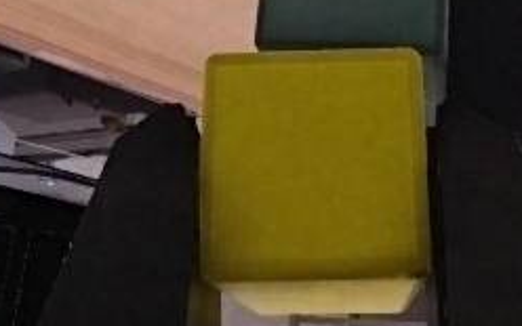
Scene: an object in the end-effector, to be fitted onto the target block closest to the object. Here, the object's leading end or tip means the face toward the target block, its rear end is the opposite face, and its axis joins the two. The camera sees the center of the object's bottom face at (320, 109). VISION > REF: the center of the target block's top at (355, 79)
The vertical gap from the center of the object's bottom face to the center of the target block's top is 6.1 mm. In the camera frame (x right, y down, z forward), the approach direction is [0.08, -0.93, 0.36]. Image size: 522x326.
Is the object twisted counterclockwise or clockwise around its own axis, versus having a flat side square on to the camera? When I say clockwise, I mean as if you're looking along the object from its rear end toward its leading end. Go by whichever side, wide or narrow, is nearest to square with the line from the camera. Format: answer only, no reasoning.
counterclockwise
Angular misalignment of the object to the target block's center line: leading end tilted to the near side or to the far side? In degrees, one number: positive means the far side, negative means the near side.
1.4
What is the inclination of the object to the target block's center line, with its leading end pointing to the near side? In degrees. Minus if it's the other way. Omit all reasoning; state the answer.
-1.4
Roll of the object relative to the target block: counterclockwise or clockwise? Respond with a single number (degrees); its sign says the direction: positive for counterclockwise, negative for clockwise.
-5.2
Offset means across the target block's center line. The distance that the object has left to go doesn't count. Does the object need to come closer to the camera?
No.
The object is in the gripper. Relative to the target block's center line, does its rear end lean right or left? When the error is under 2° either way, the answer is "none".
right
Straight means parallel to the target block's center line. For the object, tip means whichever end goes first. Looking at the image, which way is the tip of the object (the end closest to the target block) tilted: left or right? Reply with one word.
left
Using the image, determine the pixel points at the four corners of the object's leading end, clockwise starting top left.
(202, 49), (421, 42), (402, 151), (253, 155)
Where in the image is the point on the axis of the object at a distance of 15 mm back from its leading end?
(322, 204)
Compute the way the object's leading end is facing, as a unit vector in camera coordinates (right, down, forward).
[-0.01, -0.92, 0.38]
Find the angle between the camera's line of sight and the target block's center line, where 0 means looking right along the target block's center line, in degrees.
73.5
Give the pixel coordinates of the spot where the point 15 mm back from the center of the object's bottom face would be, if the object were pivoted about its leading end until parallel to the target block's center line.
(313, 204)
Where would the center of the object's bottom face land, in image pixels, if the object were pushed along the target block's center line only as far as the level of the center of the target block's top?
(323, 73)
